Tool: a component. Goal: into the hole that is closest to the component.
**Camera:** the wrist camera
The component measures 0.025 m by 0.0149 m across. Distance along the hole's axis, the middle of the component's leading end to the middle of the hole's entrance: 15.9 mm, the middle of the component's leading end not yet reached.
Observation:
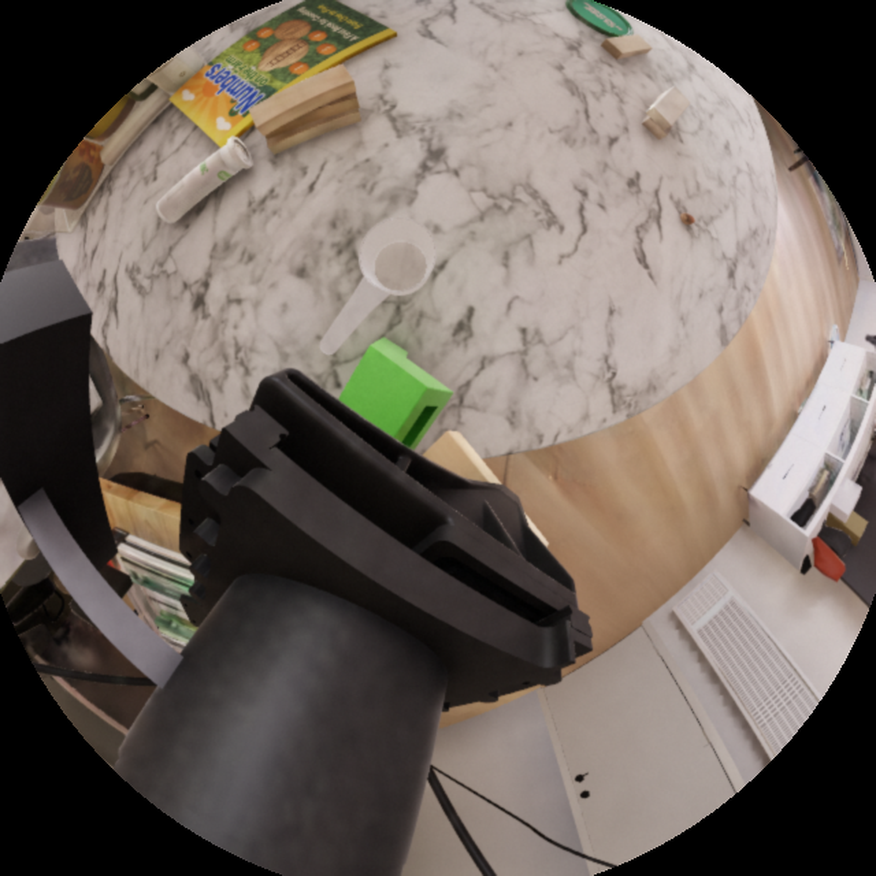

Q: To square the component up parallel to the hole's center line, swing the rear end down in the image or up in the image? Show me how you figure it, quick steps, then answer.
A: Leading end at [437, 446]
10 mm back along its center line: [448, 461]
If it were straight, that would be at [451, 458]
The difference has a component of 4.3 px down in the image
At about 1.93 px/mm, that's 4.3 / 1.93 = 2.2 mm
Its rear end leans asin(2.2 / 10) = 13° that way, so its leading end points up in the image
Answer: up

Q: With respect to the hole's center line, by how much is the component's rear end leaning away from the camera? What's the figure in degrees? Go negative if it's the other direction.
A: -8

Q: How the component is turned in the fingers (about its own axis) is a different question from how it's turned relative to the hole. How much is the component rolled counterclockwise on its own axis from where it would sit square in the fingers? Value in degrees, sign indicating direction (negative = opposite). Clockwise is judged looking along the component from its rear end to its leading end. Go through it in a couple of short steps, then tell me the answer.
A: Across its leading end, its midline runs from [421, 462] to [453, 430]
Square in the fingers, that would run from [423, 461] to [452, 430]
So it's rolled about 8° clockwise
Answer: -8
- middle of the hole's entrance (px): [417, 428]
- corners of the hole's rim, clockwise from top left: [426, 405], [438, 406], [410, 447], [395, 451]
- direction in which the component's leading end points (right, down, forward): [-0.58, -0.74, 0.33]
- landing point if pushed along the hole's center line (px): [414, 428]
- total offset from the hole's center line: 4.1 mm
